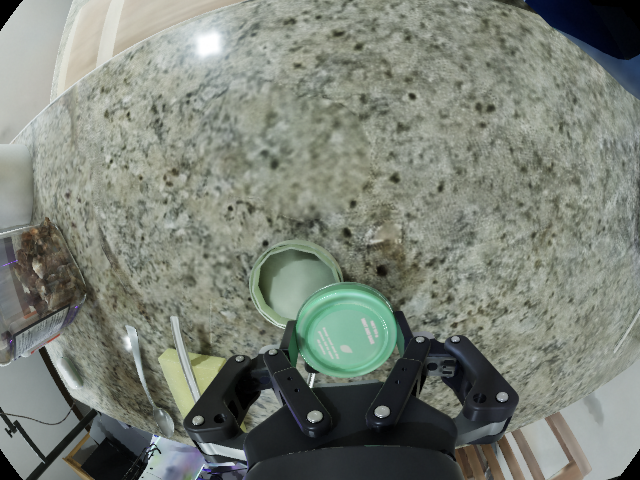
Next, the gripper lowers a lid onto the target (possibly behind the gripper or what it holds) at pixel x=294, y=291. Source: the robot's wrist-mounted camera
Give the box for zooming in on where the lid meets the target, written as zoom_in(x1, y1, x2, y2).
zoom_in(120, 130, 450, 460)
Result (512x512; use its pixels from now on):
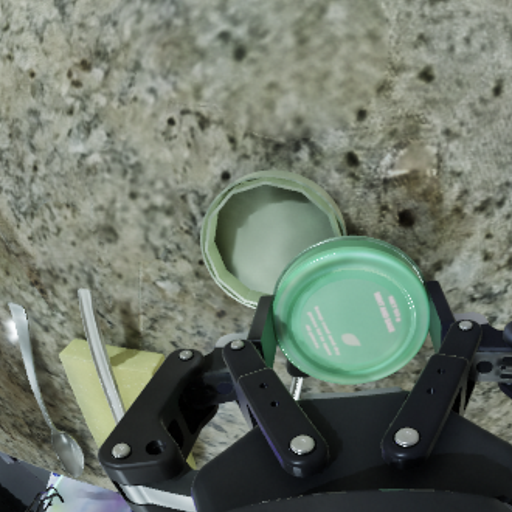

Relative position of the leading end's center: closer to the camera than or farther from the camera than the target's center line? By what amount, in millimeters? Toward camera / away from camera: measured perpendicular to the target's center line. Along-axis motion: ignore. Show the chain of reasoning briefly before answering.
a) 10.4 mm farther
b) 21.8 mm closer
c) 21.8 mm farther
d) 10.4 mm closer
Leading end at (350, 308), target at (270, 249)
Gap along the axis ≈ 3.1 mm
Pushed straight on, it lands at (350, 305)
Its miss has a component of 42.3 px farther from the camera
Scale that way ≈ 1.94 px/mm
Offset = 42.3 / 1.94 = 21.8 mm
So: c

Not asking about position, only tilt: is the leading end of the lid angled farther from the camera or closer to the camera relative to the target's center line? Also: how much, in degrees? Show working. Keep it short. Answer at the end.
If it were straight, the lid would be seen about 31° from end-on
It's seen about 30° from end-on
Its back end leans 31 - 30 = 1° closer to the camera, so its leading end points farther from the camera
So: farther, 1°

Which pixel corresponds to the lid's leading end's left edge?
(272, 296)

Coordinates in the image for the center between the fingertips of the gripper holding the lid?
(350, 300)

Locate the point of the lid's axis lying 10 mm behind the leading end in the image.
(351, 319)

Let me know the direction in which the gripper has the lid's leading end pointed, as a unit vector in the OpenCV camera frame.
[0.07, -0.18, 0.98]

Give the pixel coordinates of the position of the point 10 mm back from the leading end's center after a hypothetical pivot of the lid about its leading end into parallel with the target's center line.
(351, 320)

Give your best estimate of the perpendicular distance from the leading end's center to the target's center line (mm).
45.5 mm
